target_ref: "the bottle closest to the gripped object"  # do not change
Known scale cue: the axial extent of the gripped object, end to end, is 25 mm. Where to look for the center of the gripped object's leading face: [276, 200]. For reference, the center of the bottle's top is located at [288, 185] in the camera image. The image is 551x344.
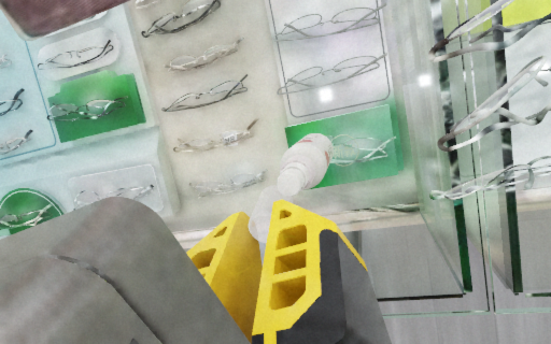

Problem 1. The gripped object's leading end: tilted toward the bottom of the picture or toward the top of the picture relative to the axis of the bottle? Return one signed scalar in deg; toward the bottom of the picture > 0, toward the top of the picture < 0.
-13
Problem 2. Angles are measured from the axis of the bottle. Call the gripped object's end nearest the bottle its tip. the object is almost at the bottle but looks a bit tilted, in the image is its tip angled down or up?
its tip is angled up.
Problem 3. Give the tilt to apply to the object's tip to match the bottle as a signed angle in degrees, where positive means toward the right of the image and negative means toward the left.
+3°
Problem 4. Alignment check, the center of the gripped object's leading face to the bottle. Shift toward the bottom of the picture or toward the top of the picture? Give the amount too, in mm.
up, 6 mm
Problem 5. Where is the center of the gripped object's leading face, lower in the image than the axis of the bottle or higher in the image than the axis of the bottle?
lower
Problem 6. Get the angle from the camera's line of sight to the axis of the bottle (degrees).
19°
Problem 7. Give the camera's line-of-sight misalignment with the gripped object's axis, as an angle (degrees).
32°
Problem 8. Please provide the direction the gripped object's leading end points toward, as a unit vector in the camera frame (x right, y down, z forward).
[0.18, -0.42, 0.89]
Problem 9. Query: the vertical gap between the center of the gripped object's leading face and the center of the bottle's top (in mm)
8 mm
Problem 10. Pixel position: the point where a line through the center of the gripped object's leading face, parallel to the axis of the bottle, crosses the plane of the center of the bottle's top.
[279, 195]
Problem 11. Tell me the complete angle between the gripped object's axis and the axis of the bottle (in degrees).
13°
